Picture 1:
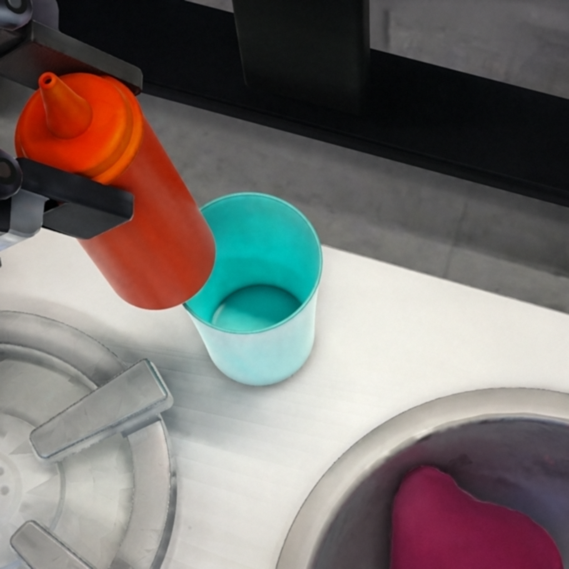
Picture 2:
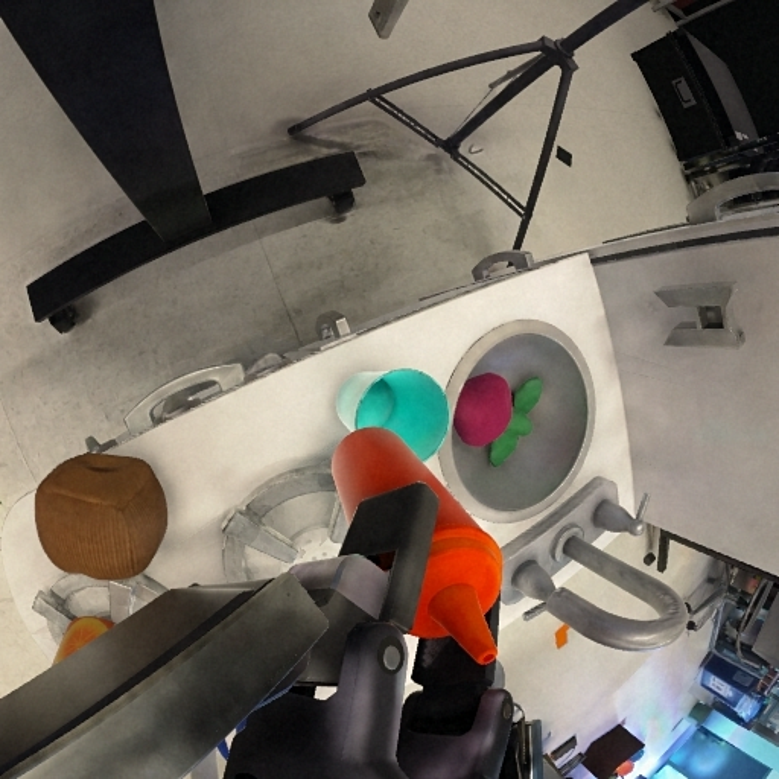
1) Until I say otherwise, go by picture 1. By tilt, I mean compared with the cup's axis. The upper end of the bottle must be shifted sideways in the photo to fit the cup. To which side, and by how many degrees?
Right, 7°
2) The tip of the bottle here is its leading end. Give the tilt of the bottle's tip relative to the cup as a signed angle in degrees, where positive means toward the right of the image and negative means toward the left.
+7°
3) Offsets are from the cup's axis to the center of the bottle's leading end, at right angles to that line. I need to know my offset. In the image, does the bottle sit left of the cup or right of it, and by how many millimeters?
Left of it, 25.3 mm
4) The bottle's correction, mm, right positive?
25.3 mm
